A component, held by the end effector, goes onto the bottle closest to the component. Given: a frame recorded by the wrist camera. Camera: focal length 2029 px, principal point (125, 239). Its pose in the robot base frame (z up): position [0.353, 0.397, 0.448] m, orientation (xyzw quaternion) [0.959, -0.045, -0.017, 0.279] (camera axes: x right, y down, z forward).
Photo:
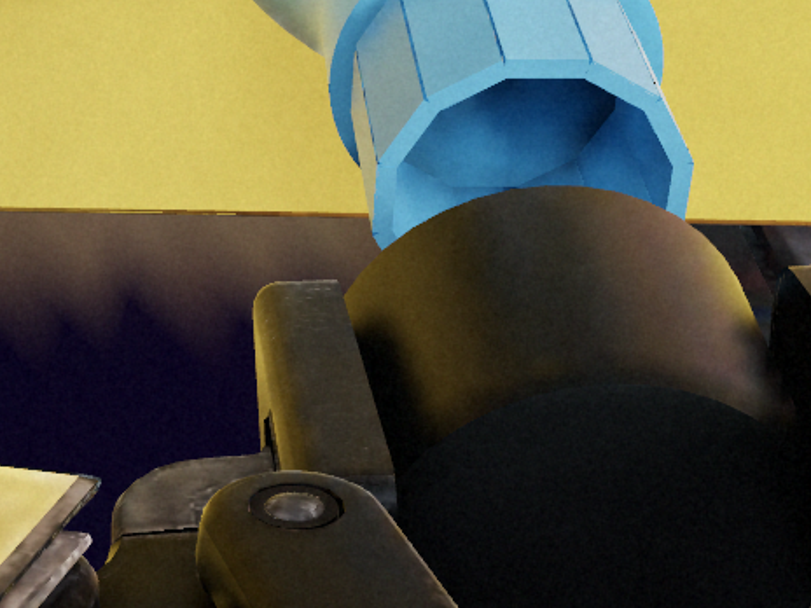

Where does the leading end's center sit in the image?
(533, 368)
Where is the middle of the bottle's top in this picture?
(531, 199)
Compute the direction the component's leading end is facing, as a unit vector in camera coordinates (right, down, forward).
[0.00, -0.53, 0.85]
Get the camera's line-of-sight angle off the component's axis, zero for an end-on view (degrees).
38
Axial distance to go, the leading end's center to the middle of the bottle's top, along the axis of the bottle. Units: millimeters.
28.8 mm
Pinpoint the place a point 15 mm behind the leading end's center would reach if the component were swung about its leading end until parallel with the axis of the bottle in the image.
(563, 477)
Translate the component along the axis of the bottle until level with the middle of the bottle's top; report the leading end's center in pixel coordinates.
(486, 196)
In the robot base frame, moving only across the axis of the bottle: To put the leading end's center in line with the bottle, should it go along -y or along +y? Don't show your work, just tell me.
-y
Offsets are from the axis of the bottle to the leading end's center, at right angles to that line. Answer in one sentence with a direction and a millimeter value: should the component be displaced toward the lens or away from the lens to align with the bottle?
It should be displaced 1.8 mm away from the lens.
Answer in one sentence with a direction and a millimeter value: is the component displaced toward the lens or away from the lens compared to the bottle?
It is displaced 1.8 mm toward the lens.
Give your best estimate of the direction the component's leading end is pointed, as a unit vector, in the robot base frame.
[-0.01, 0.00, -1.00]
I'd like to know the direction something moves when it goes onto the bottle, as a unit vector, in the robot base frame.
[0.00, 0.00, -1.00]
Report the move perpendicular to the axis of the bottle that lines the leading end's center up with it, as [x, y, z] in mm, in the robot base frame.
[4.4, -0.8, 0.0]
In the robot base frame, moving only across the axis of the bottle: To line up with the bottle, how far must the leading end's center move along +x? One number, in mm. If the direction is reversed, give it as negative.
+4.4
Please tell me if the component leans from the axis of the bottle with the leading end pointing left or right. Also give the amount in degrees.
1 degree left
